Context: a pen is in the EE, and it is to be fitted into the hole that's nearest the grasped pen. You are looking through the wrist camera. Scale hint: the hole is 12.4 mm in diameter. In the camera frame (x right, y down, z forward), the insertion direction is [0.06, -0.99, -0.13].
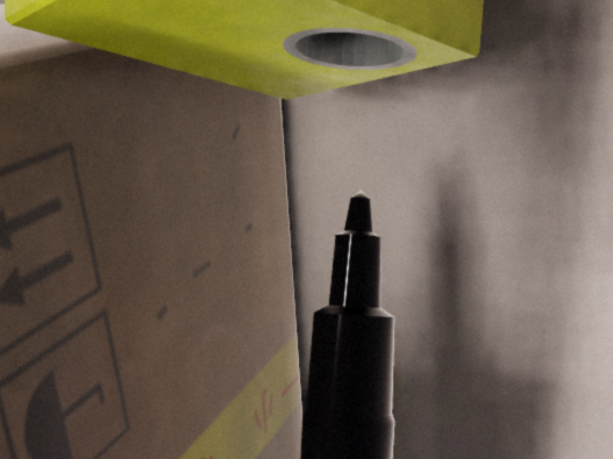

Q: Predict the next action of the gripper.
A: Shift the pen 2 mm left and 3 mm to the near side. Then push it straight in.

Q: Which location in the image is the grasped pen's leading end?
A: (360, 190)

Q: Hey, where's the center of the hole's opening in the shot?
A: (350, 50)

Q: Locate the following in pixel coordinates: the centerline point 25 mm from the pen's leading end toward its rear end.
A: (349, 395)

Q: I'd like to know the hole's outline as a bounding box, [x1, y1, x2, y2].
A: [295, 32, 404, 66]

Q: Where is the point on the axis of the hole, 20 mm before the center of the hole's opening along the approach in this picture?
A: (339, 227)

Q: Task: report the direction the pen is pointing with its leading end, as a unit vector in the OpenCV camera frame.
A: [0.05, -0.99, -0.13]

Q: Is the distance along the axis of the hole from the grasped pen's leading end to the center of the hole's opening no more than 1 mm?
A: no

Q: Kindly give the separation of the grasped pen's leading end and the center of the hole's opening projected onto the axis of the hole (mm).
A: 15 mm

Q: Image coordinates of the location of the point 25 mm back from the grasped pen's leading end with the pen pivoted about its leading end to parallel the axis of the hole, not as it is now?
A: (347, 395)

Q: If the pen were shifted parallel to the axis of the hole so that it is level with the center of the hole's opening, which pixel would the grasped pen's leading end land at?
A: (369, 60)

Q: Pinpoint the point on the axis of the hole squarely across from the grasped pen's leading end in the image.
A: (341, 184)
